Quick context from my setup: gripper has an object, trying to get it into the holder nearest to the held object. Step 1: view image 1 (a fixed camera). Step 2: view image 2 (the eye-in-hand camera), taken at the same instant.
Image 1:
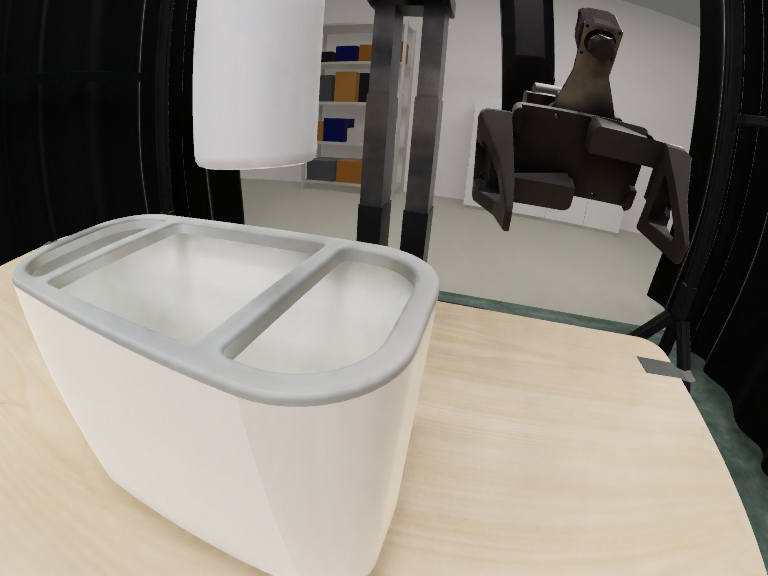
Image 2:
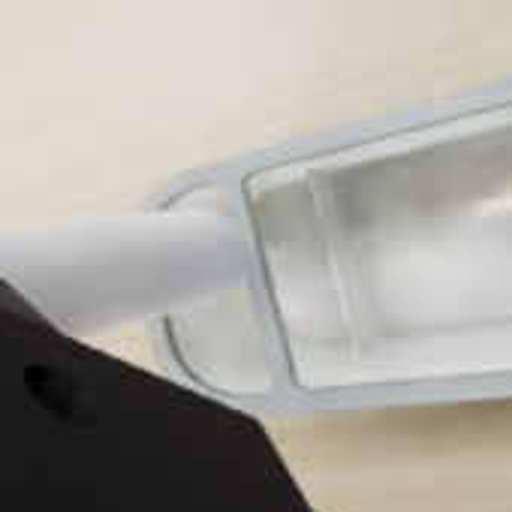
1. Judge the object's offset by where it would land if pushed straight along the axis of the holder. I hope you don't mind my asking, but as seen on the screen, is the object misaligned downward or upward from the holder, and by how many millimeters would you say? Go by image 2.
Upward, 11.2 mm
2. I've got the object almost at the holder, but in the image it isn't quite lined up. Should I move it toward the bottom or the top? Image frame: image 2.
bottom
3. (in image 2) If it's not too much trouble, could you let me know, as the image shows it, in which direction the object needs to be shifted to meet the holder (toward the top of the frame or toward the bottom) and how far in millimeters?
Toward the bottom of the frame, 11.2 mm
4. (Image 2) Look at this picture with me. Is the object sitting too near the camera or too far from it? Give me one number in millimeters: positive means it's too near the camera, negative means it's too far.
+16.9 mm
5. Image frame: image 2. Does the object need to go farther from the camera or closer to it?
Farther from the camera, by 16.9 mm.
